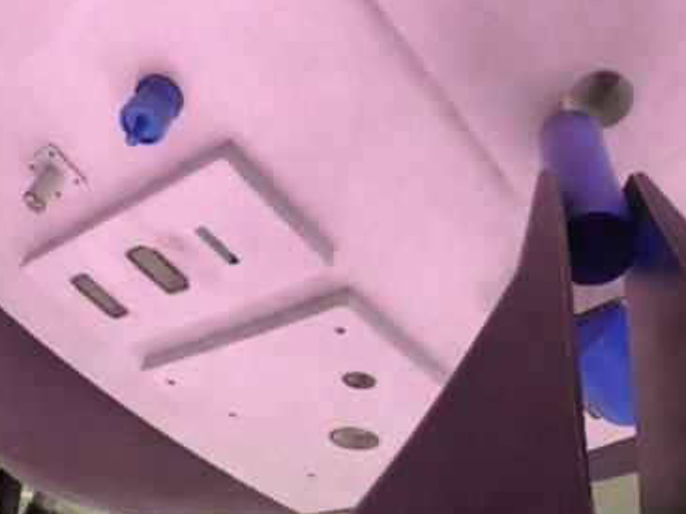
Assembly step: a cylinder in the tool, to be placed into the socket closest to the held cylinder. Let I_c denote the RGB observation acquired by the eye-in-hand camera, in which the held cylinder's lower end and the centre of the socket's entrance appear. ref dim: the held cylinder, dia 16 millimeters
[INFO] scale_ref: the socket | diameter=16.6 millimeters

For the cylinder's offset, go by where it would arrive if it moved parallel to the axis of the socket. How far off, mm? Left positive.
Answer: 10 mm
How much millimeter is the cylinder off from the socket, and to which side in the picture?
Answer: 10 mm to the left
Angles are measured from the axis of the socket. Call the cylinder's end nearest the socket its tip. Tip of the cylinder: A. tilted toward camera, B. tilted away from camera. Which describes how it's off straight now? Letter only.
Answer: B
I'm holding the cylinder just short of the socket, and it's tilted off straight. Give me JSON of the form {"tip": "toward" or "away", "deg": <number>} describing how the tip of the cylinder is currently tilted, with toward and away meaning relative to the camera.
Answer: {"tip": "away", "deg": 13.1}
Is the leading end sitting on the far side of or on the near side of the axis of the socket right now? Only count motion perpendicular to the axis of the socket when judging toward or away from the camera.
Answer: far side
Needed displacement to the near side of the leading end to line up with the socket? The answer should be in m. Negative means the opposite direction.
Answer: 0.005
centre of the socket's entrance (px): [599, 100]
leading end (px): [569, 139]
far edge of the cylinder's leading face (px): [577, 167]
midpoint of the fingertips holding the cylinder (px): [585, 181]
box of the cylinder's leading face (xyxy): [536, 108, 602, 169]
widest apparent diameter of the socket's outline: 70 px
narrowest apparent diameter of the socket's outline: 56 px
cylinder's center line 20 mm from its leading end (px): [578, 177]
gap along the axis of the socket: 0.005 m
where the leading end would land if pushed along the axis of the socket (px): [566, 127]
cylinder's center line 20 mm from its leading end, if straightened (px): [582, 194]
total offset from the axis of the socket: 0.011 m
